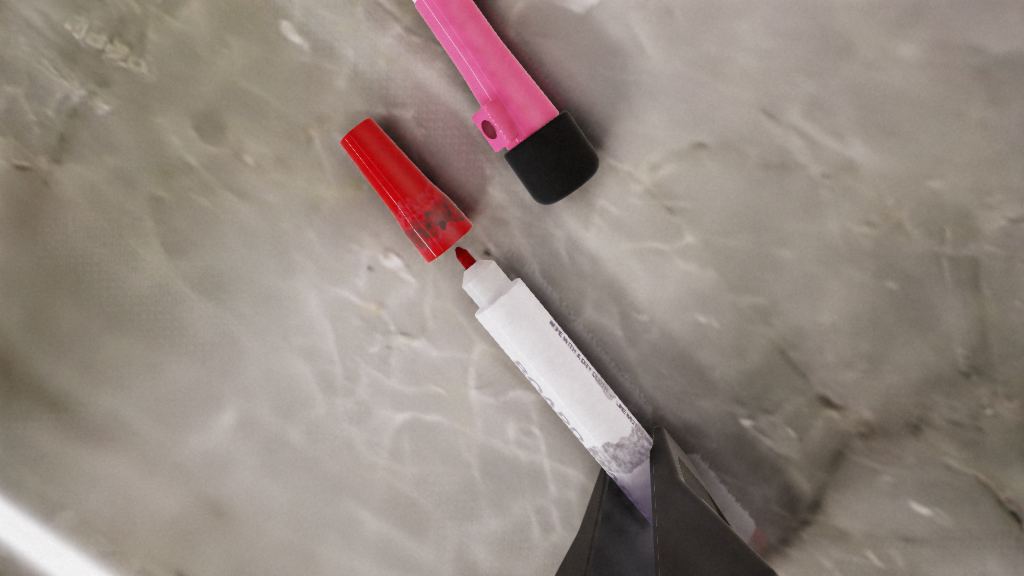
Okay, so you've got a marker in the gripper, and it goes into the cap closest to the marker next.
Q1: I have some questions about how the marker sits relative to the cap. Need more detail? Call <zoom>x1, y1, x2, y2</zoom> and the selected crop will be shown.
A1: <zoom>380, 200, 540, 360</zoom>
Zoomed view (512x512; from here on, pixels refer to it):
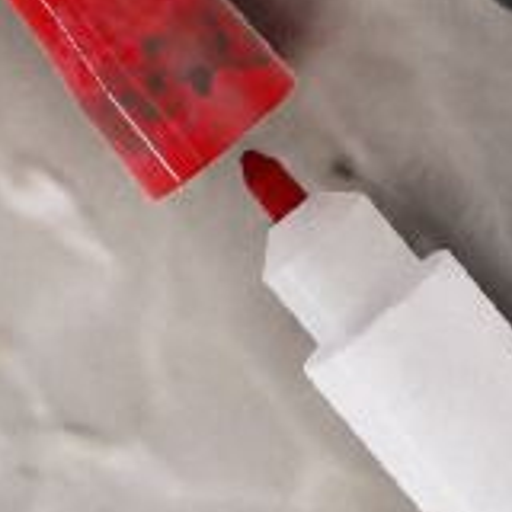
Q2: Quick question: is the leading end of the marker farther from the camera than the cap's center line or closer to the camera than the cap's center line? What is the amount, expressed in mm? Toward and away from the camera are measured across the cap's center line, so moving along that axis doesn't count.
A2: Unclear from this view: probably between 5.0 mm closer and 10.0 mm farther. I'd look again from closer, or from another side.
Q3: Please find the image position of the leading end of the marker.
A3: [243, 151]
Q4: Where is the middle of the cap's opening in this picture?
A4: [226, 142]
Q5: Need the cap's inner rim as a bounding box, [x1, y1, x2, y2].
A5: [159, 87, 293, 198]
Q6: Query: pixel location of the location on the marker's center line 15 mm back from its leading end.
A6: [374, 308]
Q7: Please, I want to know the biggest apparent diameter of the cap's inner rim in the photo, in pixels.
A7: 173
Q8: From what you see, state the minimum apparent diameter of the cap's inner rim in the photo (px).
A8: 12
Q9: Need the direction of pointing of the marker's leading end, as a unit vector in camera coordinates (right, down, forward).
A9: [-0.63, -0.76, -0.13]
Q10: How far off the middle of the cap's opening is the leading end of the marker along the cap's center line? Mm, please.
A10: 1.3 mm
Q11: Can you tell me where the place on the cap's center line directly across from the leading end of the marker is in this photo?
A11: [237, 155]
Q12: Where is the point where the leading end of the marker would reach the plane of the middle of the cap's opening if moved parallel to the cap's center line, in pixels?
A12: [232, 137]
